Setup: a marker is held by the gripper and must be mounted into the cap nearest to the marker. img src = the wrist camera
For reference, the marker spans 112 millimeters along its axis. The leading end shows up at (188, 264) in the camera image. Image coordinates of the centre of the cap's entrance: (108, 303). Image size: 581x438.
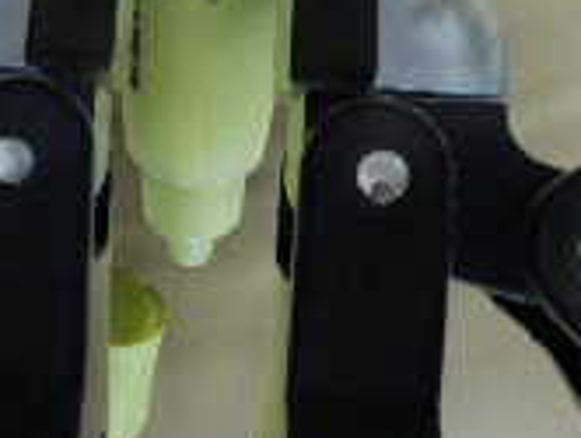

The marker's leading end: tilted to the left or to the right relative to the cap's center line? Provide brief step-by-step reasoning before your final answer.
Leading end at (188, 264)
30 mm back along its center line: (199, 68)
If it were straight, that would be at (249, 72)
The difference has a component of 48.9 px to the left
At about 8.91 px/mm, that's 48.9 / 8.91 = 5.5 mm
Its tail end leans asin(5.5 / 30) = 11° that way, so its leading end points to the right
Answer: Right

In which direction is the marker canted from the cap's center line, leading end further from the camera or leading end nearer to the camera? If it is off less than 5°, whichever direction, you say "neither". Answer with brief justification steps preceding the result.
If it were straight, the marker would be seen about 50° from end-on
It's seen about 47° from end-on
Its tail end leans 50 - 47 = 3° nearer to the camera, so its leading end points further from the camera
Answer: neither
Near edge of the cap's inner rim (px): (97, 334)
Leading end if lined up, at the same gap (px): (124, 243)
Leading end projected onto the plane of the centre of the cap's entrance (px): (169, 323)
